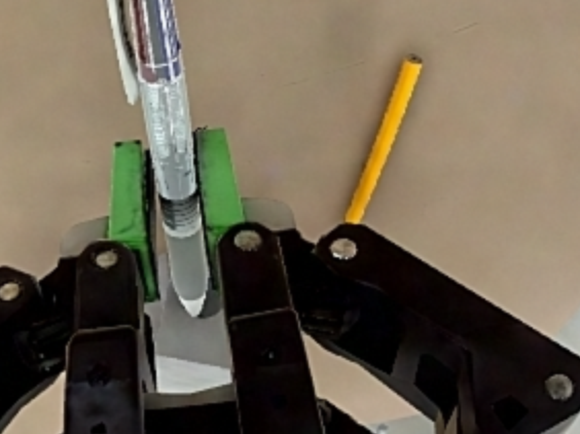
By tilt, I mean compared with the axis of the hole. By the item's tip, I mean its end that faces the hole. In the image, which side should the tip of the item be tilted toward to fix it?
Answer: Left
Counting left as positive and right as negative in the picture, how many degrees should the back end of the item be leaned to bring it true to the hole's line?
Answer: -13.0°
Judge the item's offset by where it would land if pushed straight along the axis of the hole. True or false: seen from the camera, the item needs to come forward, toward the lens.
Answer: False
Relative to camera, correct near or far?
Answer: Far
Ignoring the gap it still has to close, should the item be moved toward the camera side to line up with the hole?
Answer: No
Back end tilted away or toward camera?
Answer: away
